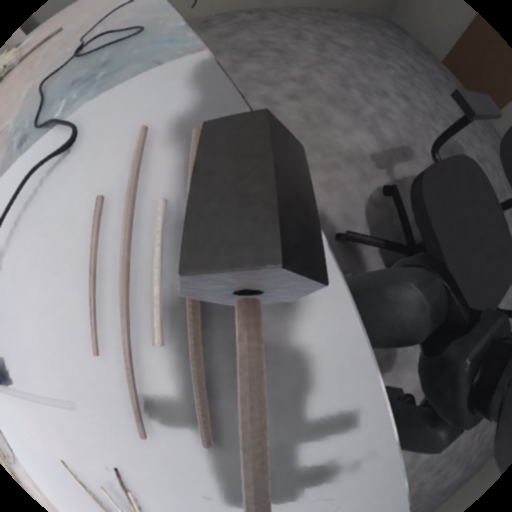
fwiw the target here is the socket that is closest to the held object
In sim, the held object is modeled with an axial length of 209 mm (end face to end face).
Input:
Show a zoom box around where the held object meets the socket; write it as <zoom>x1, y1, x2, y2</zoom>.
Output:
<zoom>180, 260, 300, 380</zoom>
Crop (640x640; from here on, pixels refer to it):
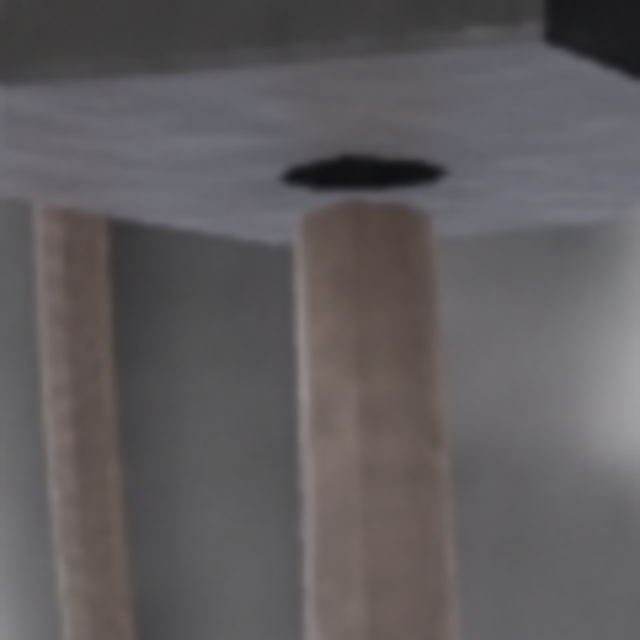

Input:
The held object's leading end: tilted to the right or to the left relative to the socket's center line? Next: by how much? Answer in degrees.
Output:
left, 1°

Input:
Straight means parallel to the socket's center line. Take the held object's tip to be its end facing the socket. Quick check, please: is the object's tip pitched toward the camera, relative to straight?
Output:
No

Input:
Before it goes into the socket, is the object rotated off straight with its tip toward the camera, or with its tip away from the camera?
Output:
It's rotated with its tip away from the camera.
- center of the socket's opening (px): (365, 175)
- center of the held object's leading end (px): (361, 220)
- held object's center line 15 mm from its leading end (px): (372, 512)
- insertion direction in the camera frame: [-0.03, -0.93, 0.38]
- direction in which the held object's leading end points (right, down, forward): [-0.04, -0.87, 0.49]
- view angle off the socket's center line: 77°
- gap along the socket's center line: 2 mm
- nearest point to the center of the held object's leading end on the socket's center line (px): (366, 218)
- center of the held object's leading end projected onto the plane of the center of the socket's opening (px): (361, 177)
